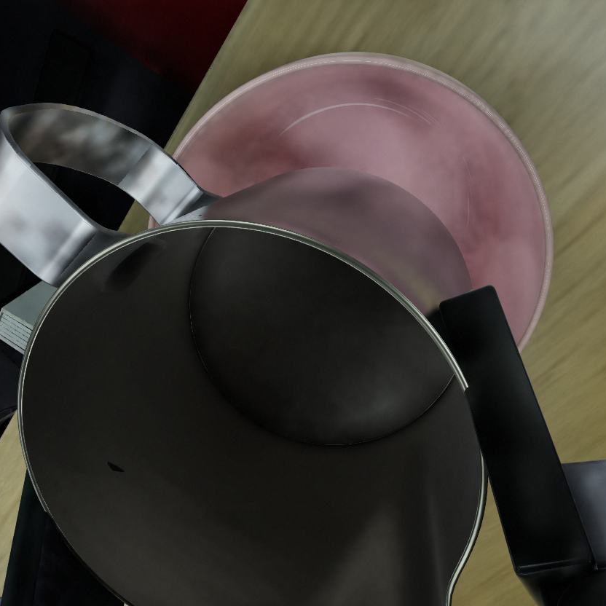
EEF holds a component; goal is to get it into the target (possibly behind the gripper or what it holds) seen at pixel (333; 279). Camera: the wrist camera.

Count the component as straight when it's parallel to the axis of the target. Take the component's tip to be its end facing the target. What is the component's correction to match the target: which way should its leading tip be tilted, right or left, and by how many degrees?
Left, 5 degrees
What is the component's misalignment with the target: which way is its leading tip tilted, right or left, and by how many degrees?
Right, 5 degrees
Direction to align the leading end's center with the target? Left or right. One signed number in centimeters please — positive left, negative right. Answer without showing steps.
-0.1
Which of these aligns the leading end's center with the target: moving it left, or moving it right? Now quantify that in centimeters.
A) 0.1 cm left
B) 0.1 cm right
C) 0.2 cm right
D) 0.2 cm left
B
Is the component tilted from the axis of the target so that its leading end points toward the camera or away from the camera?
Away
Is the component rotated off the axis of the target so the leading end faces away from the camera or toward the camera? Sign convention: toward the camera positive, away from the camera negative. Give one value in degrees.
-8
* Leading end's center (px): (320, 318)
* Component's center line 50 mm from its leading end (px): (279, 384)
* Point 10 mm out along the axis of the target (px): (330, 291)
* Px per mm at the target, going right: 3.2
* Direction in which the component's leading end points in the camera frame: [0.28, -0.34, 0.90]
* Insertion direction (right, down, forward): [0.22, -0.48, 0.85]
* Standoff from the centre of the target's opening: 3.2 cm
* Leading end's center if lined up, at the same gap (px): (323, 320)
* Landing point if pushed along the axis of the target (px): (331, 278)
